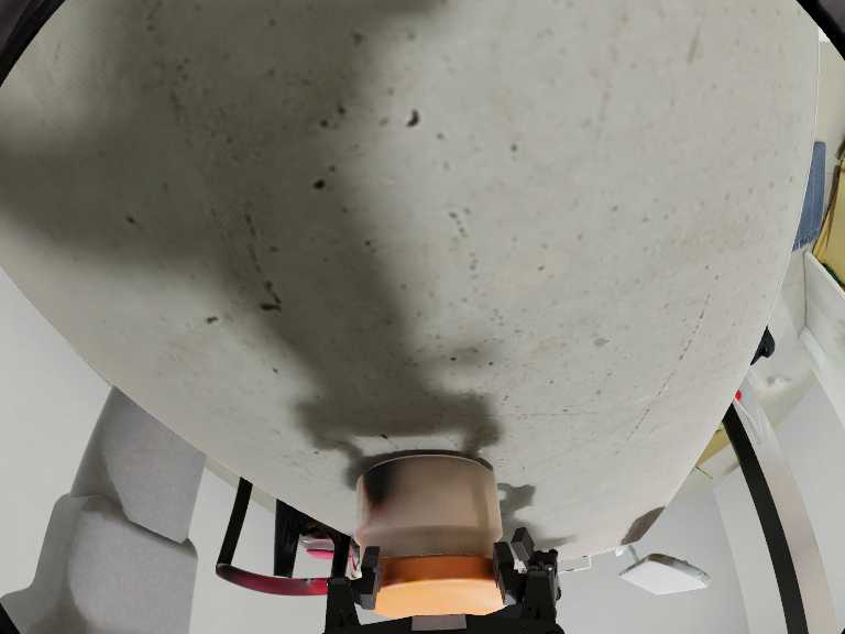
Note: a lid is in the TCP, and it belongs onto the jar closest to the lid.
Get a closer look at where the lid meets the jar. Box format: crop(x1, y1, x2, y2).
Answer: crop(270, 364, 540, 634)
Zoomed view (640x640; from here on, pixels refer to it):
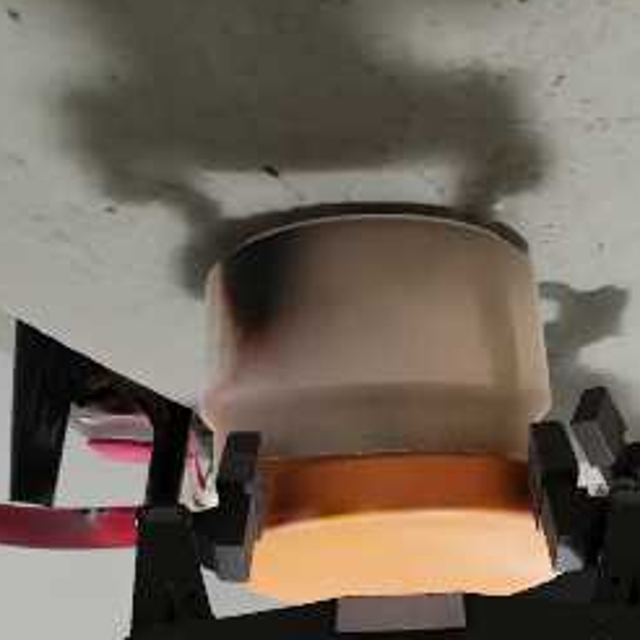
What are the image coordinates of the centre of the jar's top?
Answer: (377, 478)
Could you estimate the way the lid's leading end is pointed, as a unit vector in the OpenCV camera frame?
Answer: [-0.02, -0.52, 0.85]
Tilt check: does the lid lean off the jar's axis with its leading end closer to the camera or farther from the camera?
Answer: farther
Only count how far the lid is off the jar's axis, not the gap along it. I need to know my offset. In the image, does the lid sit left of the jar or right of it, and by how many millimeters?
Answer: Right of it, 6 mm
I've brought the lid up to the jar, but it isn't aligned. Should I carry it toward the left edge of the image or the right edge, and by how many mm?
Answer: The left edge, 6 mm
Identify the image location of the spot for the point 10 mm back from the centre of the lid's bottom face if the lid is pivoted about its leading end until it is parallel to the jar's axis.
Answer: (403, 559)
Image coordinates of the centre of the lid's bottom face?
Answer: (401, 522)
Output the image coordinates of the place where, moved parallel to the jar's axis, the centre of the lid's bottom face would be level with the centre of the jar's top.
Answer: (400, 478)
